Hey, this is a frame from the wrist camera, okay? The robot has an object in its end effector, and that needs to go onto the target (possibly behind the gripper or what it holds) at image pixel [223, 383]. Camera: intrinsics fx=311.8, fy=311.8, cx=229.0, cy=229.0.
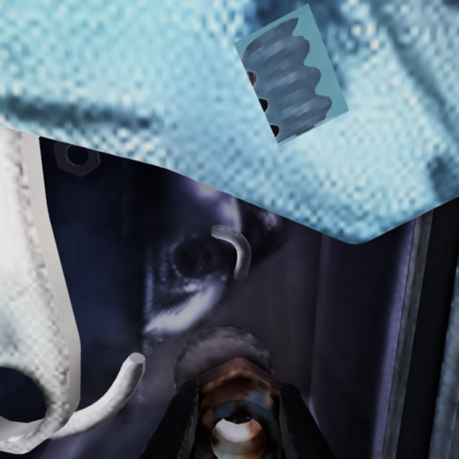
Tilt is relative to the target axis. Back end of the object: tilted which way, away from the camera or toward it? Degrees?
Toward the camera, 7°

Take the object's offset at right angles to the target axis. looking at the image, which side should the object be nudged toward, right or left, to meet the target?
left

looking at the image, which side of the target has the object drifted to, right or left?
right

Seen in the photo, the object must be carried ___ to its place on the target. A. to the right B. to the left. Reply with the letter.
B

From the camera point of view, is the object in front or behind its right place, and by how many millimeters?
Behind, 3.8 mm

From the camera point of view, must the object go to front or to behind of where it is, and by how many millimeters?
To front, 3.8 mm

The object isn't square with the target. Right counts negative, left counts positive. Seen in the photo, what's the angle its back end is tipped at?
3°

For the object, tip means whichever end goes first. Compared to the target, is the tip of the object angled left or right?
Right.

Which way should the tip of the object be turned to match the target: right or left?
Left
